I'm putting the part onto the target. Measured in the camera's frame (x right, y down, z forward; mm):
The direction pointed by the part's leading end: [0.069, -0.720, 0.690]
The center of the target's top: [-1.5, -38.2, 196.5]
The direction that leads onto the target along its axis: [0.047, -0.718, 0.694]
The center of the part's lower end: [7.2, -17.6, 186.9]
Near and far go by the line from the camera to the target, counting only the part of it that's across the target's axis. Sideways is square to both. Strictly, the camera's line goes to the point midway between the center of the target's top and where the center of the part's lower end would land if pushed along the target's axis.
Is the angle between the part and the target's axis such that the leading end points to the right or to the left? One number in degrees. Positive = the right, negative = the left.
1.2
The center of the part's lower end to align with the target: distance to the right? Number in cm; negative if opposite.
-1.00
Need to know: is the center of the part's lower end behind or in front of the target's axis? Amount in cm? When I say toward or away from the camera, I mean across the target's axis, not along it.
0.70 cm behind
